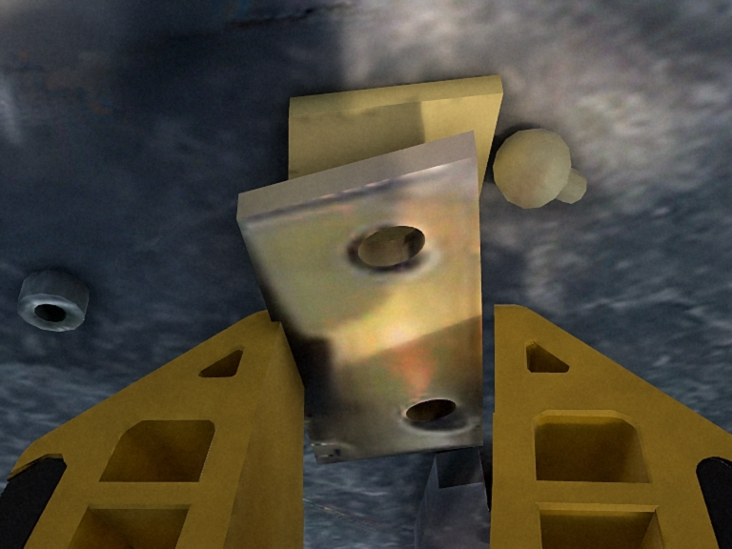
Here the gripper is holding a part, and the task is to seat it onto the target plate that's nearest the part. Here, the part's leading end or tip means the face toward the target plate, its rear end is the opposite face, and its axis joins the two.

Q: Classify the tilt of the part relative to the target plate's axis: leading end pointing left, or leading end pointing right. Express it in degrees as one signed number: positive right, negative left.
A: 0

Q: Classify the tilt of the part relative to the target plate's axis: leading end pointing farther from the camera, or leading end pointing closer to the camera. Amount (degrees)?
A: closer, 1°

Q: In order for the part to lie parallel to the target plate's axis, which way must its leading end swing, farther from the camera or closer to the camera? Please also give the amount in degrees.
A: farther, 1°

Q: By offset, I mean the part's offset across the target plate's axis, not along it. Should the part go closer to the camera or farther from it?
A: Farther
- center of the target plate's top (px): (374, 267)
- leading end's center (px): (378, 325)
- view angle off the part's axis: 57°
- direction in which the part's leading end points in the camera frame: [-0.01, -0.80, 0.60]
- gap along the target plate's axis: 15.9 mm
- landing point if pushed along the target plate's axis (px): (376, 237)
